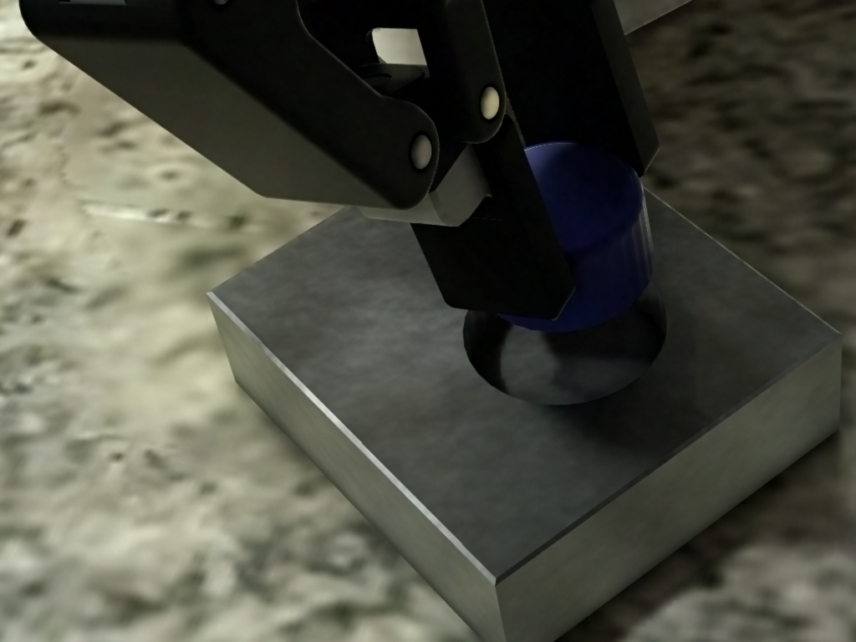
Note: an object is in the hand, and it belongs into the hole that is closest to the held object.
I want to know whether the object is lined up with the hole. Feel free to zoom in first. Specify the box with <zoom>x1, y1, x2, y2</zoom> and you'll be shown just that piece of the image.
<zoom>390, 140, 810, 560</zoom>
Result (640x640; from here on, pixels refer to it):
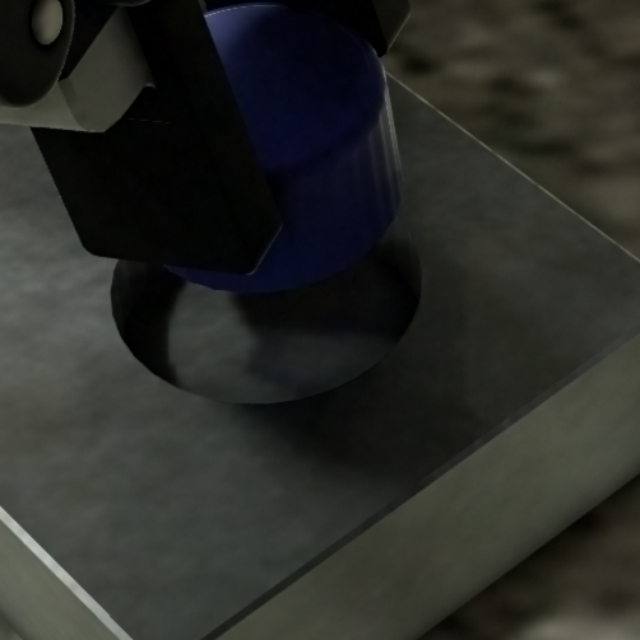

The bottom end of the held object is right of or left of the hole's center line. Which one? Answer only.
Right

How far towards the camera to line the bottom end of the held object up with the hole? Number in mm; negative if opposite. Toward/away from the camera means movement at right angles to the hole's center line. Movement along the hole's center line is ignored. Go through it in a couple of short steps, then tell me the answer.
Bottom at (266, 192), hole at (265, 282)
Gap along the axis ≈ 7.3 mm
Pushed straight in, it lands at (272, 235)
Its miss has a component of 45.6 px away from the camera
Scale that way ≈ 6.42 px/mm
Offset = 45.6 / 6.42 = 7.1 mm
Answer: 7.1

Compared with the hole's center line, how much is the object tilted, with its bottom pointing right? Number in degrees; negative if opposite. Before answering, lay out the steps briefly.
Bottom at (266, 192)
10 mm back along its center line: (255, 130)
If it were straight, that would be at (259, 131)
The difference has a component of 3.4 px left
At about 9.01 px/mm, that's 3.4 / 9.01 = 0.4 mm
Its top leans asin(0.4 / 10) = 2° that way, so its bottom points right
Answer: 2

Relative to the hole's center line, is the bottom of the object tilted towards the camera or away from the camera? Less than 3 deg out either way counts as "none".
none

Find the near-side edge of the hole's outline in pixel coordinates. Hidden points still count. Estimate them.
(280, 402)

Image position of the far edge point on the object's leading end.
(255, 99)

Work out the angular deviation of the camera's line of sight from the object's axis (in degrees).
45

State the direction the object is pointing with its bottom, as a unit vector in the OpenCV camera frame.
[0.18, 0.67, 0.72]

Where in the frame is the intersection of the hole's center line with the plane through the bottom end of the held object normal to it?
(259, 239)
